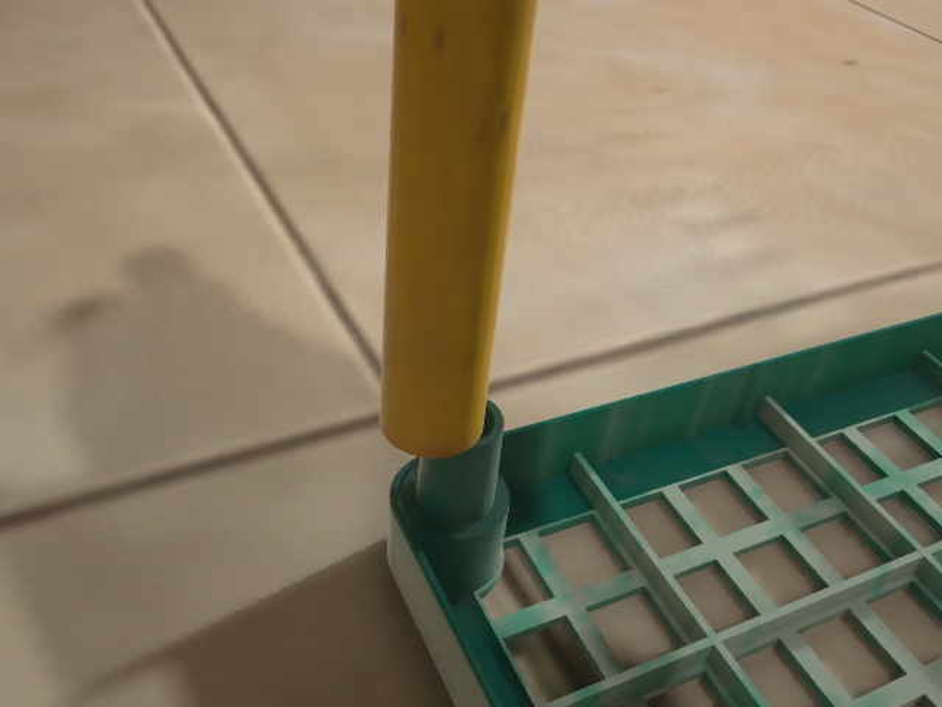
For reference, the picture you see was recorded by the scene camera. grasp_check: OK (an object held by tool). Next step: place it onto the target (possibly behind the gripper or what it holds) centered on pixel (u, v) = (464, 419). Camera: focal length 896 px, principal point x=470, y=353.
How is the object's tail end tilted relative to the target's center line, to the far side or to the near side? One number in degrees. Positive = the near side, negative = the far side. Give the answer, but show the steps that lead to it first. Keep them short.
If it were straight, the object would be seen about 46° from end-on
It's seen about 48° from end-on
Its tail end leans 48 - 46 = 2° to the far side, so its lower end points to the near side
Answer: -2
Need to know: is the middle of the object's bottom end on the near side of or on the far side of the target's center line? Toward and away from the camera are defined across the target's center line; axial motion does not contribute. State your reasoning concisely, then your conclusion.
Lower end at x=431, y=422, target at x=464, y=419
Gap along the axis ≈ 2.5 mm
Pushed straight on, it lands at x=430, y=431
Its miss has a component of 15.5 px to the near side
Scale that way ≈ 3.63 px/mm
Offset = 15.5 / 3.63 = 4.3 mm
Answer: near side
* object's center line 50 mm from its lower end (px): x=451, y=182
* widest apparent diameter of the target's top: 80 px
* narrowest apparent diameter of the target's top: 55 px
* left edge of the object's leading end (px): x=379, y=416
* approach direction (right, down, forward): [-0.09, 0.77, 0.63]
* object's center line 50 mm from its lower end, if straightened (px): x=452, y=187
